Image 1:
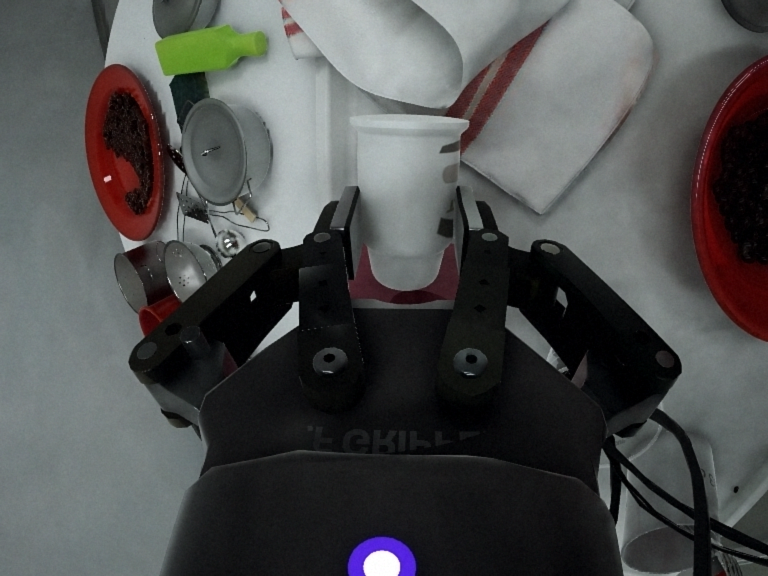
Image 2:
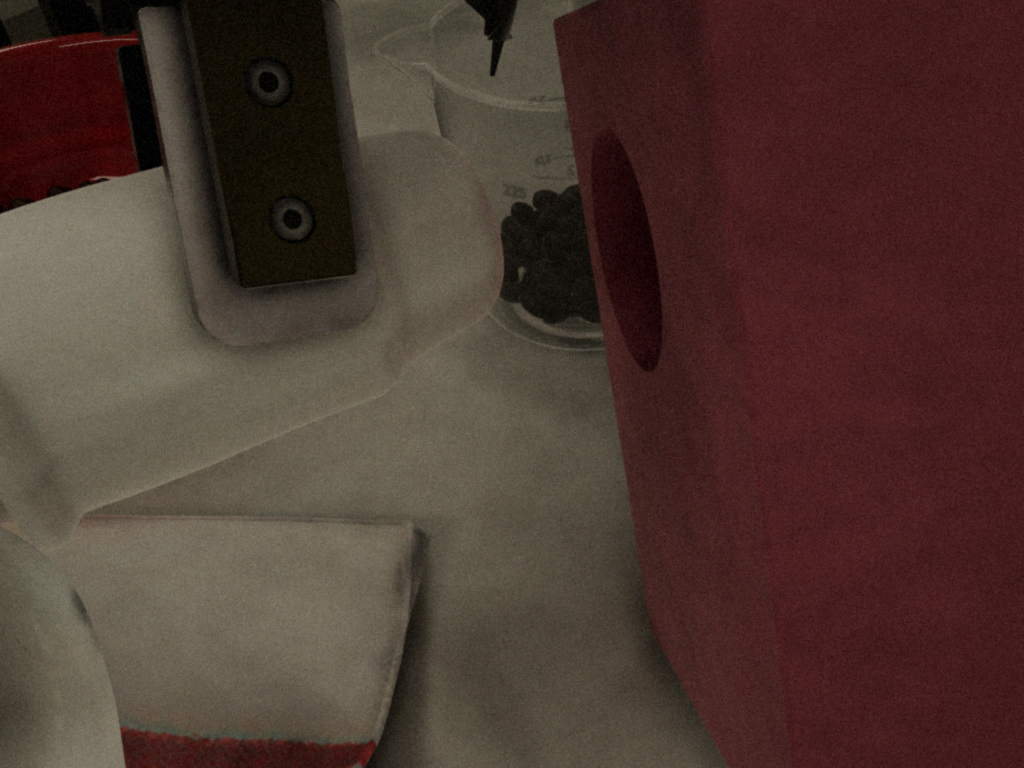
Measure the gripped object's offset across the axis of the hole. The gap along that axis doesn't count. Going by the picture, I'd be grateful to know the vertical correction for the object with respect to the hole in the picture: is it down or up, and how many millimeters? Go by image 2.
Down, 10.2 mm

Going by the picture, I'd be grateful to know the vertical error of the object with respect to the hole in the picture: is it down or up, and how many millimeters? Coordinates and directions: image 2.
Up, 10.2 mm

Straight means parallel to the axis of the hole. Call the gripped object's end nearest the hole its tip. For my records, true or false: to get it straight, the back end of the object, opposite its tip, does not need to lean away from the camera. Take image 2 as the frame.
False

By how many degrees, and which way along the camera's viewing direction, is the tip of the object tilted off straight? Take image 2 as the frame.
12° away from the camera

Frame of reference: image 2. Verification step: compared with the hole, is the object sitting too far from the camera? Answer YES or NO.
NO

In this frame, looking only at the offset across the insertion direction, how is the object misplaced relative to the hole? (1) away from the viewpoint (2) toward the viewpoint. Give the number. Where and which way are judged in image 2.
2

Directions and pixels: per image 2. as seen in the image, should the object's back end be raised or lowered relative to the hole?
it should be raised.

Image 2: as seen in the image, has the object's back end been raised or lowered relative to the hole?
it's been lowered.

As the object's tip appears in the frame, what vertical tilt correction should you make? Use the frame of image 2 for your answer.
Tip tilted down
